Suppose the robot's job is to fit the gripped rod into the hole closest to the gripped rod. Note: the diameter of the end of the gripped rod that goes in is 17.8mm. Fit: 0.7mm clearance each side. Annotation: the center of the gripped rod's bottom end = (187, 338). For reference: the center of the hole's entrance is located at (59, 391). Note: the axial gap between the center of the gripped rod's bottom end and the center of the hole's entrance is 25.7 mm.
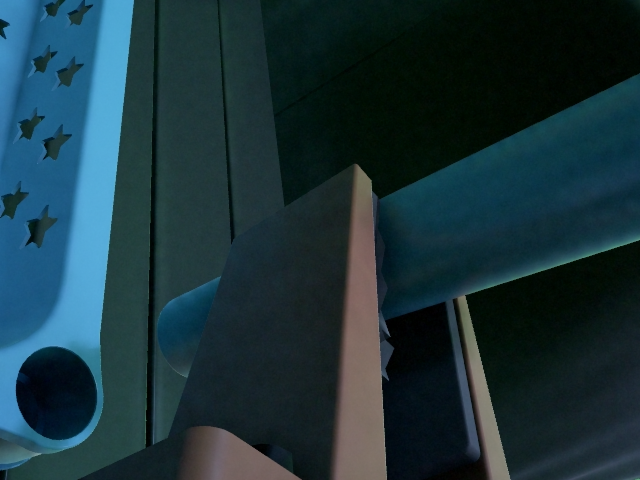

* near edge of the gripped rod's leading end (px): (156, 350)
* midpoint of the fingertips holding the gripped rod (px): (350, 266)
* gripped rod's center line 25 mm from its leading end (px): (276, 303)
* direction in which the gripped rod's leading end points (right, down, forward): [-0.78, 0.35, 0.52]
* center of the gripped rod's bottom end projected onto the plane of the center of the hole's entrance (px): (103, 371)

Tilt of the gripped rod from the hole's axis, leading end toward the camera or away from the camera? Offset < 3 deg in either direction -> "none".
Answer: away

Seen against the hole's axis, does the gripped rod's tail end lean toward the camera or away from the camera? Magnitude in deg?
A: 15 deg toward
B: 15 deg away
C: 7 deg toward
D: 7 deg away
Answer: C

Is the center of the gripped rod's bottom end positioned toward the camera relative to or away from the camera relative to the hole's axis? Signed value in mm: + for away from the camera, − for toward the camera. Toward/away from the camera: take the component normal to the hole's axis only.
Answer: 12.7
